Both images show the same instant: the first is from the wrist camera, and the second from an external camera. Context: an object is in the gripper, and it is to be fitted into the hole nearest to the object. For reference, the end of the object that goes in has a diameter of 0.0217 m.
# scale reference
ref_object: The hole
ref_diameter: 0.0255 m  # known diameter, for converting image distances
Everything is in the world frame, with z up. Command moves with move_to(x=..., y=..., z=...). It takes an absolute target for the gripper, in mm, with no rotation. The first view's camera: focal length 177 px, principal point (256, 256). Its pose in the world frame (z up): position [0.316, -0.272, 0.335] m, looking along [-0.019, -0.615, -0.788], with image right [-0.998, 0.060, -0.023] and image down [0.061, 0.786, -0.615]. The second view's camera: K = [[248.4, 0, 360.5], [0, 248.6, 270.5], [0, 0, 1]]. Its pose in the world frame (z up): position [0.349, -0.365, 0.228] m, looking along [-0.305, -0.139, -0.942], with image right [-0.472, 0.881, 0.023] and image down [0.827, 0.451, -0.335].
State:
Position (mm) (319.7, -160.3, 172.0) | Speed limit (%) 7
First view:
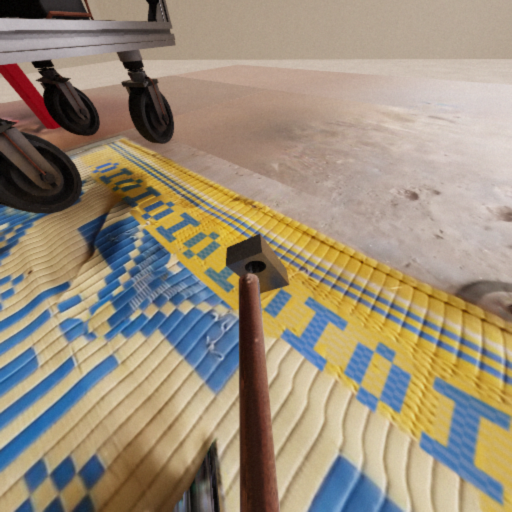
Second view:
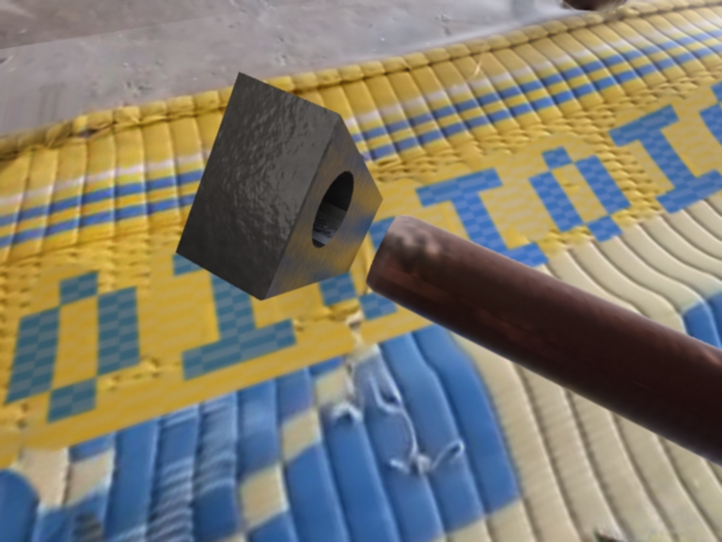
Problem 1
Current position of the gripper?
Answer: (319.7, -160.3, 172.0)
